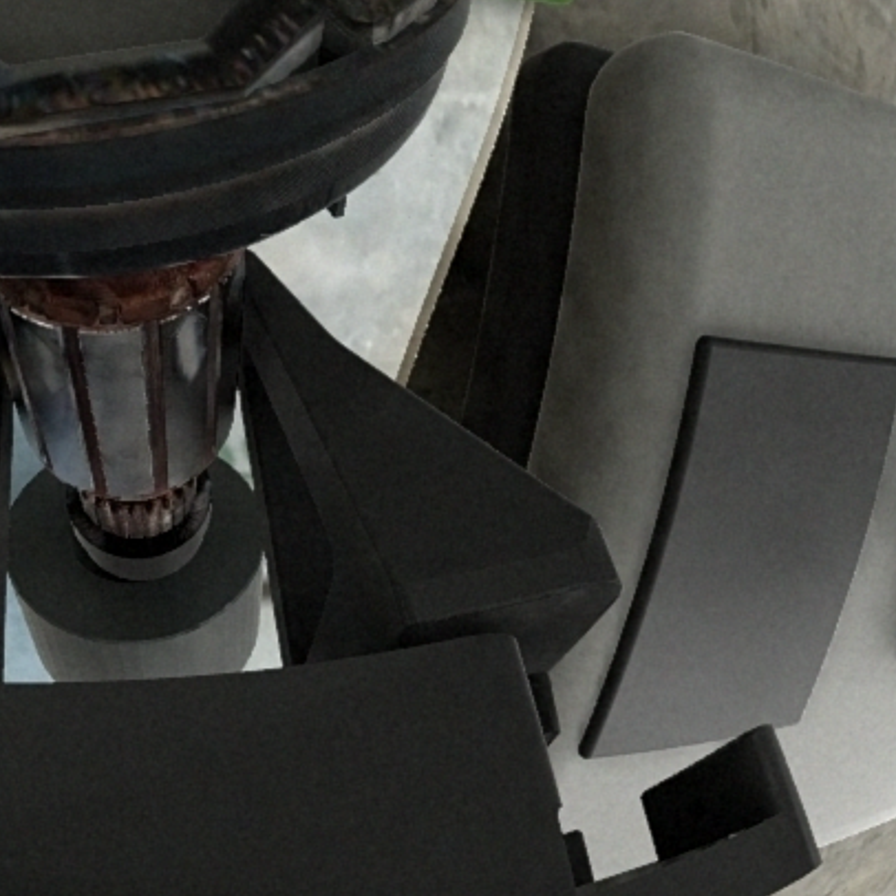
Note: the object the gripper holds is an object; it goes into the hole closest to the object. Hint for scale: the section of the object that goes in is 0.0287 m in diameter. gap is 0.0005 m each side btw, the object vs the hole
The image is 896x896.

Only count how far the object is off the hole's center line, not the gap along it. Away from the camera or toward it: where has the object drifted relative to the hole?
Toward it
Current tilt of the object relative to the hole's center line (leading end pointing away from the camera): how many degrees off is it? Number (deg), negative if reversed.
12
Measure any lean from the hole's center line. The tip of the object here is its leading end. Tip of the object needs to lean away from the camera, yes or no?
No
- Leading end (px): (142, 525)
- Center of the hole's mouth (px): (132, 529)
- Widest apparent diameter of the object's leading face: 124 px
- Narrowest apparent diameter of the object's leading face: 109 px
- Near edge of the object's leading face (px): (150, 581)
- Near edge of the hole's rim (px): (139, 582)
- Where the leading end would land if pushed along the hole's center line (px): (146, 556)
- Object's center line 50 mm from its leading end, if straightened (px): (122, 358)
